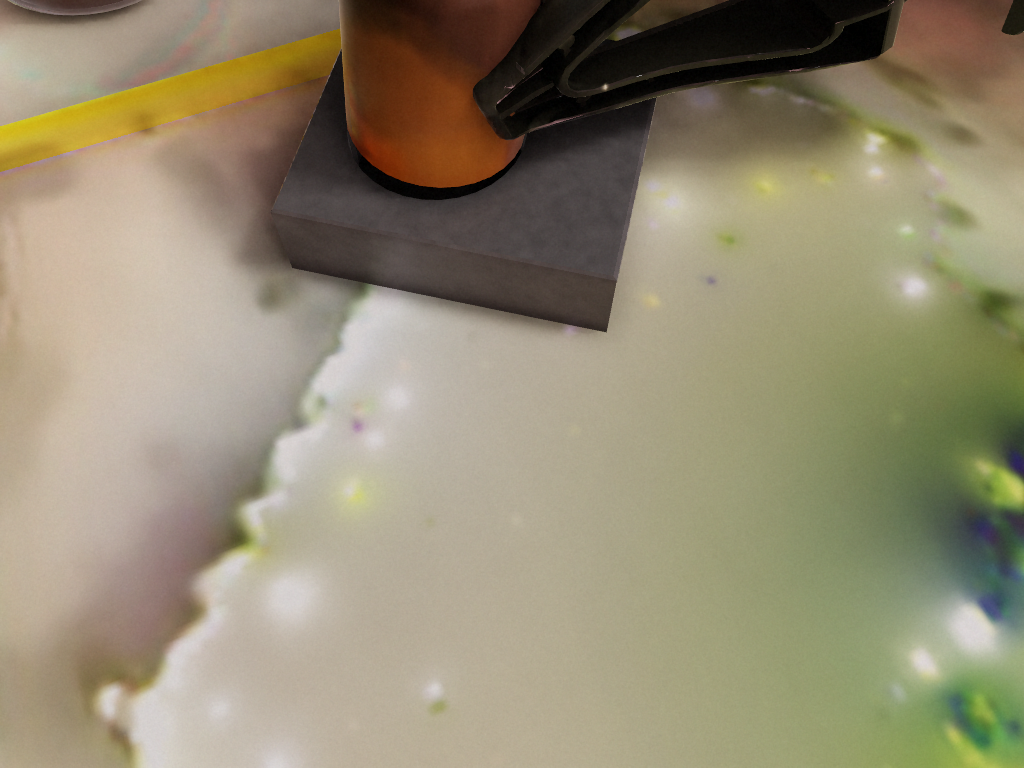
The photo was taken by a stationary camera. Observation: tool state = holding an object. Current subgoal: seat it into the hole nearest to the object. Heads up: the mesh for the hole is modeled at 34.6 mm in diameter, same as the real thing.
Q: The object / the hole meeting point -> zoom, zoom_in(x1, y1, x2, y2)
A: zoom_in(340, 0, 650, 310)
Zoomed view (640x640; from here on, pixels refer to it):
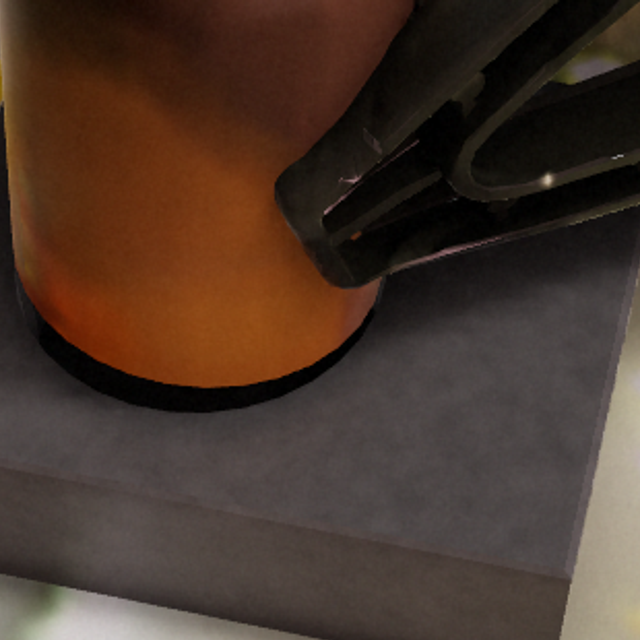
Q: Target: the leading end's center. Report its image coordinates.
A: (200, 244)
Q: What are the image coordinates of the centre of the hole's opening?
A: (200, 262)
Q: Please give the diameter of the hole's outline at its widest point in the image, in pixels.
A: 370
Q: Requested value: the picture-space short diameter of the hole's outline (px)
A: 286
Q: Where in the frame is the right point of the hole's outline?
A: (385, 246)
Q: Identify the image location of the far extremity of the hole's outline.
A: (186, 124)
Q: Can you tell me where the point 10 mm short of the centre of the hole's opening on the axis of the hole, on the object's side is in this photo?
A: (192, 184)
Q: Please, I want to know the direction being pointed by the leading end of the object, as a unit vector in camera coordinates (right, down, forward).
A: [-0.11, 0.48, 0.87]
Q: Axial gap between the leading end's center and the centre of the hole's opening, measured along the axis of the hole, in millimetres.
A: 3 mm
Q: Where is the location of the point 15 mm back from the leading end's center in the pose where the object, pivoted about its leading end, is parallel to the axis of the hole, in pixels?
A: (187, 120)
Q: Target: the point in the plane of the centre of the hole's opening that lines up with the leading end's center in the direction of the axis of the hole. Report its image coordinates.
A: (202, 267)
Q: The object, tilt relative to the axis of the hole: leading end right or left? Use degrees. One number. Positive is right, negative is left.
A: -6
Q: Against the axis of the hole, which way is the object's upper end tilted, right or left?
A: right
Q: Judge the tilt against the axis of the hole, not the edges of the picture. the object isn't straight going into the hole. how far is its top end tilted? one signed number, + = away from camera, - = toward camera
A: +2°
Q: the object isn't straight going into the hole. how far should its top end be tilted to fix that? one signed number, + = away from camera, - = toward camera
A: -2°
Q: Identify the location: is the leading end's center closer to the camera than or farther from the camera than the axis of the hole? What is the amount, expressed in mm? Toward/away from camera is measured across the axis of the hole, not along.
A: 1 mm closer
